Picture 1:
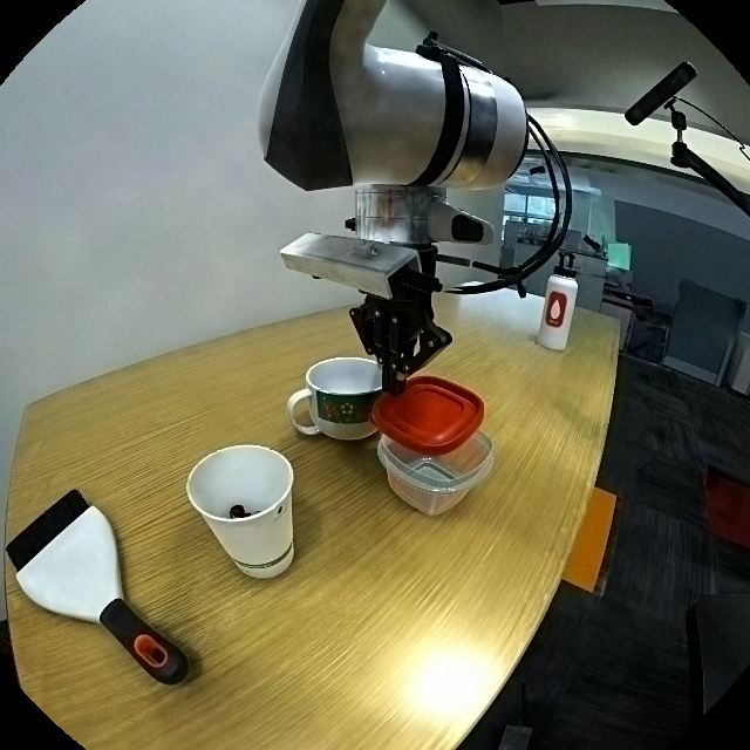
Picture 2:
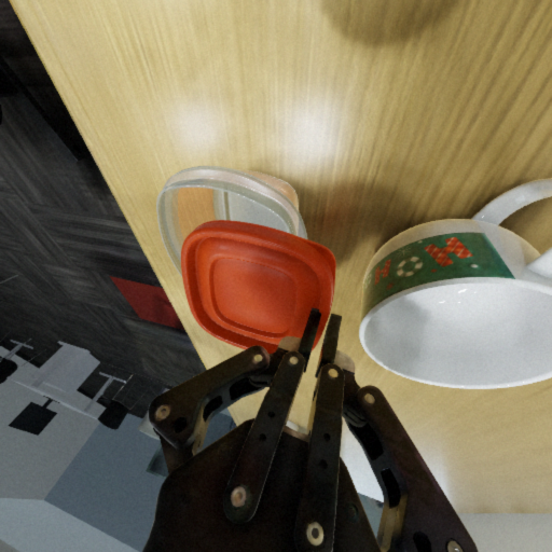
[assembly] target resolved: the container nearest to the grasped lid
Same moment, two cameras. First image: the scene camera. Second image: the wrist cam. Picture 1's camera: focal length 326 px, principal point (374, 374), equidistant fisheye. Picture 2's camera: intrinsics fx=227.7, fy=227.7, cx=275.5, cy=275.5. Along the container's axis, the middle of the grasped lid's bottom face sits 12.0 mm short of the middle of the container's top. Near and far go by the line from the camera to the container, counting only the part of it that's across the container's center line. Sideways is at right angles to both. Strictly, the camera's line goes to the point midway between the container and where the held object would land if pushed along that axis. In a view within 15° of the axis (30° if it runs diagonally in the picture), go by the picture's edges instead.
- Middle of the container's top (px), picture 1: (438, 441)
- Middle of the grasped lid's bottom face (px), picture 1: (427, 414)
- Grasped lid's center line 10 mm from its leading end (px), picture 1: (427, 407)
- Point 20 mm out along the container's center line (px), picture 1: (441, 425)
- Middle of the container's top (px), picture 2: (225, 258)
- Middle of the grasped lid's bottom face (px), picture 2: (257, 293)
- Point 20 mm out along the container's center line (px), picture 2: (212, 275)
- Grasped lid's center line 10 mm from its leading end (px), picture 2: (252, 301)
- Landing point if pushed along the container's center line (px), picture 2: (262, 282)
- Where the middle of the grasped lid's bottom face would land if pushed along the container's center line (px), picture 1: (425, 423)
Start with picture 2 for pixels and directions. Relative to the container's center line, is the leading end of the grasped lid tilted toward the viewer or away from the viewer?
Away
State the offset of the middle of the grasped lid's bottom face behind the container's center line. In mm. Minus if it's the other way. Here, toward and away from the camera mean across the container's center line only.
1.8
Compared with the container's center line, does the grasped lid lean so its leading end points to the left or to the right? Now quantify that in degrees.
Right, 4.7°
